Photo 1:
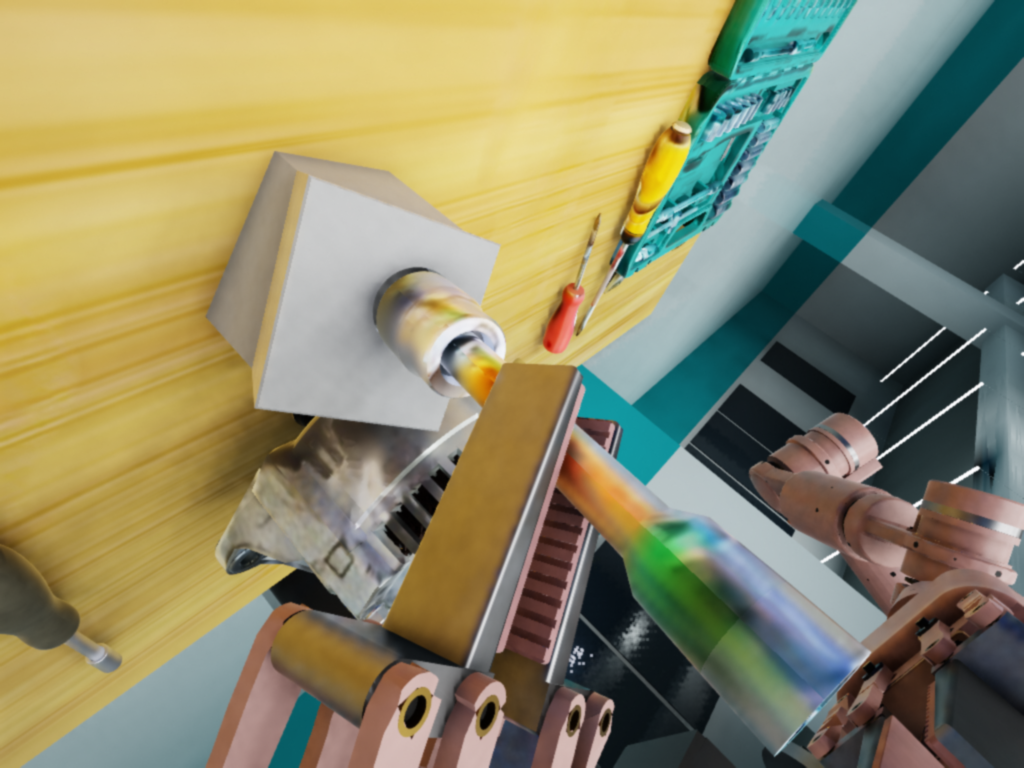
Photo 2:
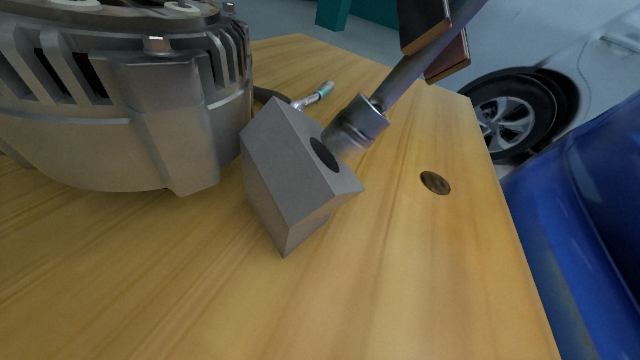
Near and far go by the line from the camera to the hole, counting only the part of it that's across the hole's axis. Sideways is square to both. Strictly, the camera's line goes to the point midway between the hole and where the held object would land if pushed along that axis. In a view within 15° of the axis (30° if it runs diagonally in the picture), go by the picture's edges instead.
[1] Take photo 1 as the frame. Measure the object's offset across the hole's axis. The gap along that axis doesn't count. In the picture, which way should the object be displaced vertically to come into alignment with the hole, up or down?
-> Down
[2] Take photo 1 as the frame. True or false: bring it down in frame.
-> True
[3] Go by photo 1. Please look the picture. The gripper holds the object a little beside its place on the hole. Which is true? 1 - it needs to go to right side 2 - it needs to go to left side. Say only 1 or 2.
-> 1
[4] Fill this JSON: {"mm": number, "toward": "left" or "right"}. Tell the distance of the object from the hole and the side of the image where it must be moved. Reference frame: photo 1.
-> {"mm": 1.9, "toward": "right"}
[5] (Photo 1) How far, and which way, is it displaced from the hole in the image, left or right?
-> 1.9 mm left
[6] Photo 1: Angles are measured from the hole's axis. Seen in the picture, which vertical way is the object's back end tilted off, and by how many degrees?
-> Down, 7°
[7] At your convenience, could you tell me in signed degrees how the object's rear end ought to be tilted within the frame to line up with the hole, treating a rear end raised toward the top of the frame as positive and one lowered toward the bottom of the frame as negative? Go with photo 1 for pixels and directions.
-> +7°
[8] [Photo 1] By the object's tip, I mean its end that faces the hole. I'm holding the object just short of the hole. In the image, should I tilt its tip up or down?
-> Down
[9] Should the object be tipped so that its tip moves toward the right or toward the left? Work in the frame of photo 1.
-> Its tip should move toward the right.
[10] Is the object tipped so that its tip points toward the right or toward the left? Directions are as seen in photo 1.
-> Its tip points toward the left.
